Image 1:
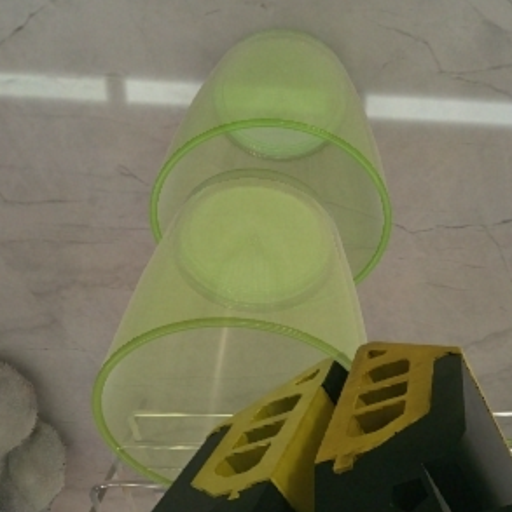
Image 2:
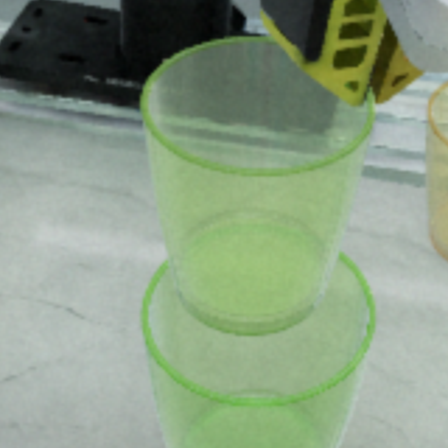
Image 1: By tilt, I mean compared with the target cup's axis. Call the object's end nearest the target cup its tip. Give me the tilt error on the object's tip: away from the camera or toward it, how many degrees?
Away from the camera, 2°

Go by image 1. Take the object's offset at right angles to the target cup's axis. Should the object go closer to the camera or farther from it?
Farther

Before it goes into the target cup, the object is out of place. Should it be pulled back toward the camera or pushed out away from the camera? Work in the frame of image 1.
Pushed out

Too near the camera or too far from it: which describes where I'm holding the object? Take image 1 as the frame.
Too near the camera.

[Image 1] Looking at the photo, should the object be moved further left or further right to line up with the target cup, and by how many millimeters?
Further right, 4.4 mm
